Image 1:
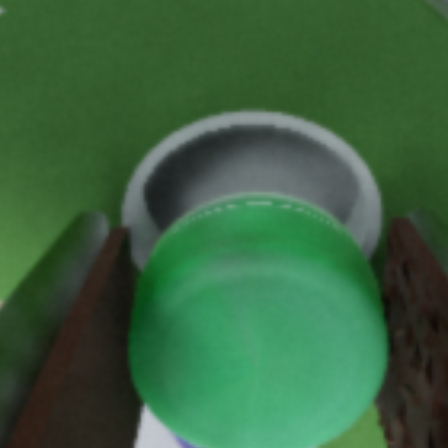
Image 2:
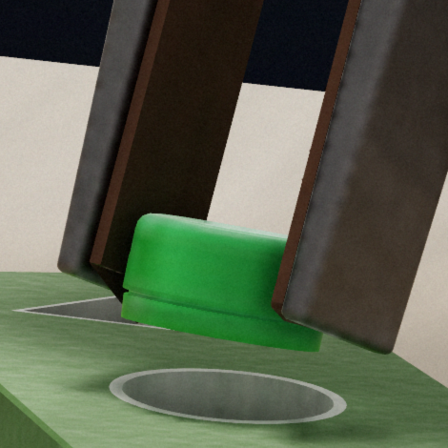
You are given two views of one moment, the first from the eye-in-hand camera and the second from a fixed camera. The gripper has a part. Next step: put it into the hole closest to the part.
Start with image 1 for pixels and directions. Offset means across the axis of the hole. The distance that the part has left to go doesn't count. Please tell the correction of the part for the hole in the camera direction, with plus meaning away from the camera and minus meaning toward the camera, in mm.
-4.0 mm

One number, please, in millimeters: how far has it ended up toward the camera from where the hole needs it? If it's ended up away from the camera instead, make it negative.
-4.0 mm

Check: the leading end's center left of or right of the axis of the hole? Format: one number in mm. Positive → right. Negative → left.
0.3

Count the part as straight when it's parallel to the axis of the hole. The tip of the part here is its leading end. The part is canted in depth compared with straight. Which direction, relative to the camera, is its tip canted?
Away from the camera

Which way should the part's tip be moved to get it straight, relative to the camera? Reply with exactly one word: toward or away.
toward
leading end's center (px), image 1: [257, 297]
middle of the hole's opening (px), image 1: [252, 226]
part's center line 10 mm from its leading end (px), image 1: [258, 342]
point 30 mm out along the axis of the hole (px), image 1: [257, 399]
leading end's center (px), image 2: [220, 333]
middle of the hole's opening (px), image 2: [227, 395]
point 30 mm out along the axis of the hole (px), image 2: [244, 192]
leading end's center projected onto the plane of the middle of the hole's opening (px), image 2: [214, 399]
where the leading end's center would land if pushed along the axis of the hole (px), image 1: [255, 249]

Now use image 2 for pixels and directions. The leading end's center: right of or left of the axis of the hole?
left

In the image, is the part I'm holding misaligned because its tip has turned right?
No
